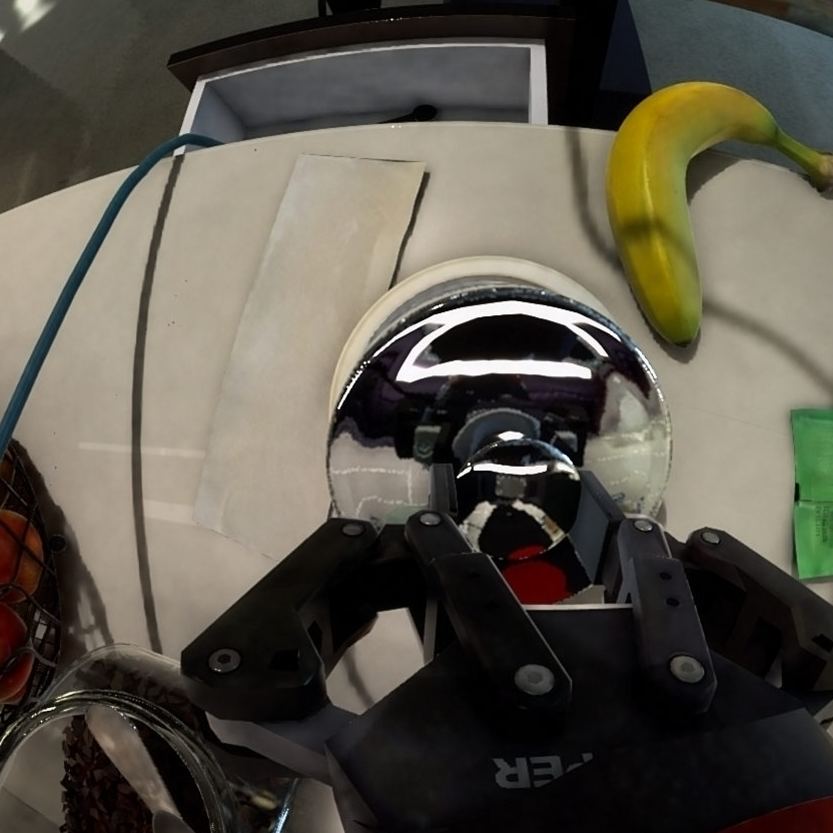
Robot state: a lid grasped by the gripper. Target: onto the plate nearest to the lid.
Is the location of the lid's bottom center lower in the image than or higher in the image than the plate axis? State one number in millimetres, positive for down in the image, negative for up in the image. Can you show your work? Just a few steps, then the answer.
Bottom at [500, 454], plate at [487, 408]
Gap along the axis ≈ 34.7 mm
Pushed straight on, it lands at [500, 454]
Its miss has a component of 45.9 px down in the image
Scale that way ≈ 2.18 px/mm
Offset = 45.9 / 2.18 = 21.1 mm
Answer: 21.1
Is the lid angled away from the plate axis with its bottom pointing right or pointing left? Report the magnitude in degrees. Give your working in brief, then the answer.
Bottom at [500, 454]
30 mm back along its center line: [511, 487]
If it were straight, that would be at [500, 455]
The difference has a component of 11.8 px right
At about 3.01 px/mm, that's 11.8 / 3.01 = 3.9 mm
Its tail end leans asin(3.9 / 30) = 7° that way, so its bottom points left
Answer: Left, 7°
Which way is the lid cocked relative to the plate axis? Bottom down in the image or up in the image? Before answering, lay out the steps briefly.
Bottom at [500, 454]
30 mm back along its center line: [511, 487]
If it were straight, that would be at [500, 455]
The difference has a component of 32.1 px down in the image
At about 3.02 px/mm, that's 32.1 / 3.02 = 10.6 mm
Its tail end leans asin(10.6 / 30) = 21° that way, so its bottom points up in the image
Answer: Up
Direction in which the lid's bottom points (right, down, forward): [0.01, -0.39, 0.92]
